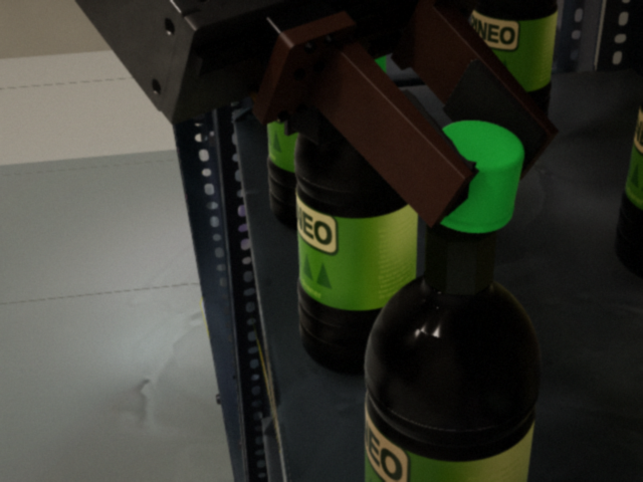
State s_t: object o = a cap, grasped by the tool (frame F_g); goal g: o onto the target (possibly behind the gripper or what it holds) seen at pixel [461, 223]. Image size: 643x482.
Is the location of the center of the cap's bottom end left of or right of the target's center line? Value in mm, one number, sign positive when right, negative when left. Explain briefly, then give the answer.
Leading end at (467, 204), target at (461, 223)
Gap along the axis ≈ 6.0 mm
Pushed straight on, it lands at (466, 220)
Its miss has a component of 5.0 px right
Scale that way ≈ 2.99 px/mm
Offset = 5.0 / 2.99 = 1.7 mm
So: 1.7
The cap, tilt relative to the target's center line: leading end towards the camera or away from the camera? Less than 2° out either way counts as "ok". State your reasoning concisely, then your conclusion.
Leading end at (467, 204)
20 mm back along its center line: (478, 155)
If it were straight, that would be at (471, 152)
The difference has a component of 2.8 px towards the camera
At about 1.46 px/mm, that's 2.8 / 1.46 = 1.9 mm
Its top leans asin(1.9 / 20) = 5° that way, so its leading end points away from the camera
So: away
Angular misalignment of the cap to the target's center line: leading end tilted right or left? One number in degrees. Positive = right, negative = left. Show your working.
Leading end at (467, 204)
20 mm back along its center line: (478, 155)
If it were straight, that would be at (471, 152)
The difference has a component of 7.1 px right
At about 3.13 px/mm, that's 7.1 / 3.13 = 2.3 mm
Its top leans asin(2.3 / 20) = 7° that way, so its leading end points left
So: -7
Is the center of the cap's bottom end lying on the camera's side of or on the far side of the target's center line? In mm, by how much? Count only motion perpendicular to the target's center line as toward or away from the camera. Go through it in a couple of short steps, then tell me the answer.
Leading end at (467, 204), target at (461, 223)
Gap along the axis ≈ 6.0 mm
Pushed straight on, it lands at (466, 220)
Its miss has a component of 3.7 px away from the camera
Scale that way ≈ 1.57 px/mm
Offset = 3.7 / 1.57 = 2.4 mm
So: 2.4 mm to the far side
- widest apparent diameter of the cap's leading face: 91 px
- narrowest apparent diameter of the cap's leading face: 53 px
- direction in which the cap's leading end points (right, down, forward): [-0.07, 0.77, 0.64]
